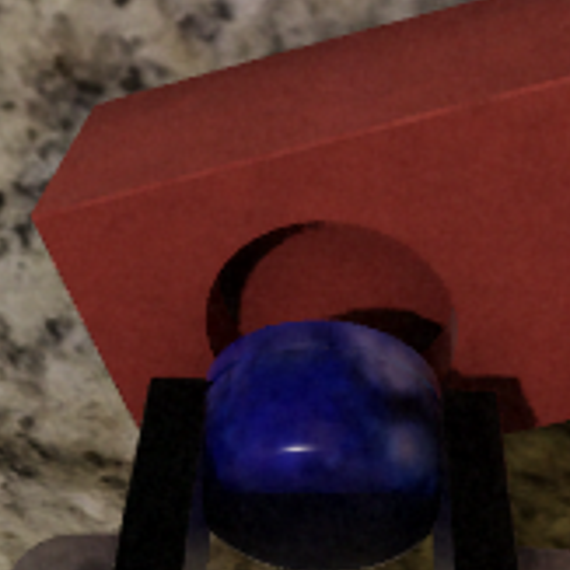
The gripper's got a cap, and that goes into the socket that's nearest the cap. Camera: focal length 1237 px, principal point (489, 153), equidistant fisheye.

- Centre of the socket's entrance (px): (330, 331)
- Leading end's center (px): (322, 398)
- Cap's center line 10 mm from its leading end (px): (320, 461)
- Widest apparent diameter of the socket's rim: 253 px
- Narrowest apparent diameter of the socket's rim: 205 px
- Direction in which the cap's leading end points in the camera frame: [-0.06, -0.65, 0.76]
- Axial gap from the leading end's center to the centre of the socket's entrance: 10.1 mm
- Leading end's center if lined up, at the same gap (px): (324, 376)
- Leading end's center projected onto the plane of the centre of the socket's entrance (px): (328, 352)

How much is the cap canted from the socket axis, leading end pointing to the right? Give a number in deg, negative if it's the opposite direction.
-4

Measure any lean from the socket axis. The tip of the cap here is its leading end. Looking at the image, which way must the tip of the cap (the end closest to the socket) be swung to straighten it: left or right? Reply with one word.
right

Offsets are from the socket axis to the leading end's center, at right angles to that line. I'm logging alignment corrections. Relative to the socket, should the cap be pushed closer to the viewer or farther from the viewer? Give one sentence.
It should be pushed closer to the viewer.

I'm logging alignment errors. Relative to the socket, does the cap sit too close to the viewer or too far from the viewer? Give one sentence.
It sits too far from the viewer.

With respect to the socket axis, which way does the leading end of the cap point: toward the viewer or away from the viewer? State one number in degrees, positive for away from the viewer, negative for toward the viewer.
-13

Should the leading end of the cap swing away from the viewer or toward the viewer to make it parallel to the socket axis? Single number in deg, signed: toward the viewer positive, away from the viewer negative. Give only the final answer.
-13
